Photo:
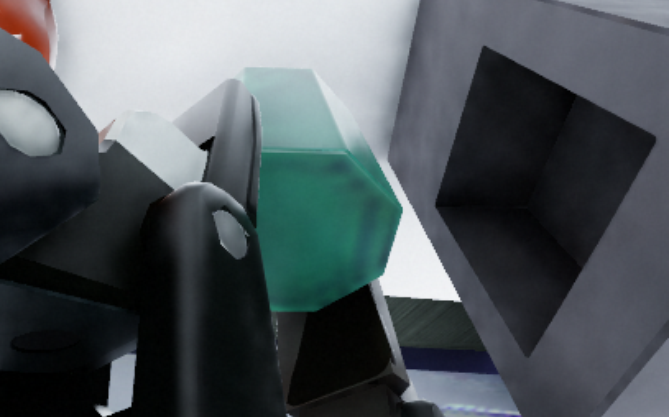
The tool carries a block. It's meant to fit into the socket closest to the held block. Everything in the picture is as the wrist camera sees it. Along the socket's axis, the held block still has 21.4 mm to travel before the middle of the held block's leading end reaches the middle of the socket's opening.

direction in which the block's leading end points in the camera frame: [1.00, 0.02, 0.03]
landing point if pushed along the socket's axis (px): [465, 184]

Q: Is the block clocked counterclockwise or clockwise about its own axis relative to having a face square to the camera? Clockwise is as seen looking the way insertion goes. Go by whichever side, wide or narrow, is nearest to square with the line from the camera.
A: clockwise
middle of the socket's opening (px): [503, 185]
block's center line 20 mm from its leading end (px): [273, 180]
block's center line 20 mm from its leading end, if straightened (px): [273, 180]

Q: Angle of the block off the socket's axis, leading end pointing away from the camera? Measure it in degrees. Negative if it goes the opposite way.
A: 3

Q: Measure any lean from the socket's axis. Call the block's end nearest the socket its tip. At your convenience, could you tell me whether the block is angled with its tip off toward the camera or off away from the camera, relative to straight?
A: Away

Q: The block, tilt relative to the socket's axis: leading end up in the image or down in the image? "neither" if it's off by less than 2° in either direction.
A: neither

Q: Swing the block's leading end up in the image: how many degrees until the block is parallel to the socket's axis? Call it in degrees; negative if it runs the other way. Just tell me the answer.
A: 0

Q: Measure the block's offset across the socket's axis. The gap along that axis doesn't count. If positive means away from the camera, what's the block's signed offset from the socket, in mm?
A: +13.7 mm

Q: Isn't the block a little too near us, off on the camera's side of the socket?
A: No
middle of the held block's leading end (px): [365, 182]
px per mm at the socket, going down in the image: 5.5
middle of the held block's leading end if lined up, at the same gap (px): [384, 183]
